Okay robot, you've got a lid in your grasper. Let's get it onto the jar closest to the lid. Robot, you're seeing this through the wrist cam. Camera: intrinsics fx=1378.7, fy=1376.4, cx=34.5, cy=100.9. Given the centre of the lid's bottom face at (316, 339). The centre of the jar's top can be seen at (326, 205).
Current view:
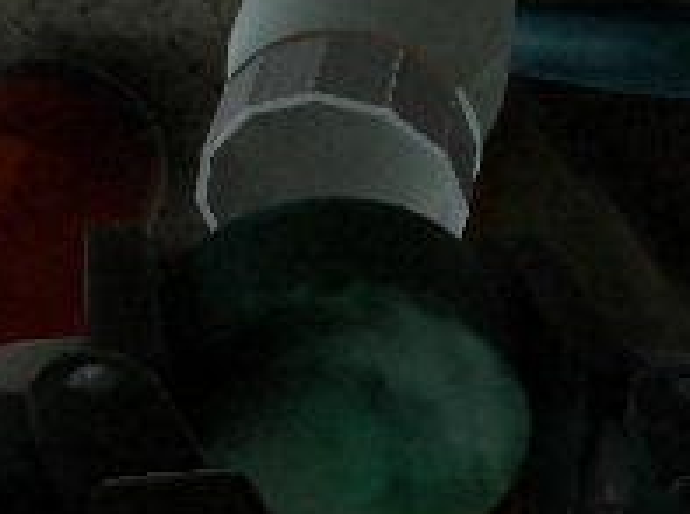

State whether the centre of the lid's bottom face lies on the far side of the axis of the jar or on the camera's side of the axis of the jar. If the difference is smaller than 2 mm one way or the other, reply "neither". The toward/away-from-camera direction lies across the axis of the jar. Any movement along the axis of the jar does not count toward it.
Camera's side

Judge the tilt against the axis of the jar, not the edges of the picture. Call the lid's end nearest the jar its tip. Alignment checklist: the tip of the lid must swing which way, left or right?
right

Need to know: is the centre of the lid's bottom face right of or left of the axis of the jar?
Right

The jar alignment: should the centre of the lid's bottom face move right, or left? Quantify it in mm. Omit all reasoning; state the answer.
3 mm left

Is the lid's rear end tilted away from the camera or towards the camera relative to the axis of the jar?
Towards

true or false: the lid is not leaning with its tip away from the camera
false
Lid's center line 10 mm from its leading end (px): (330, 399)
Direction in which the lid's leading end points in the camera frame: [0.02, -0.52, 0.85]
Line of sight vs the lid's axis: 42°
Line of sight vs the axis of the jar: 40°

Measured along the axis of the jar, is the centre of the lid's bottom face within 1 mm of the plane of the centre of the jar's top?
No
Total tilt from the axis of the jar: 18°
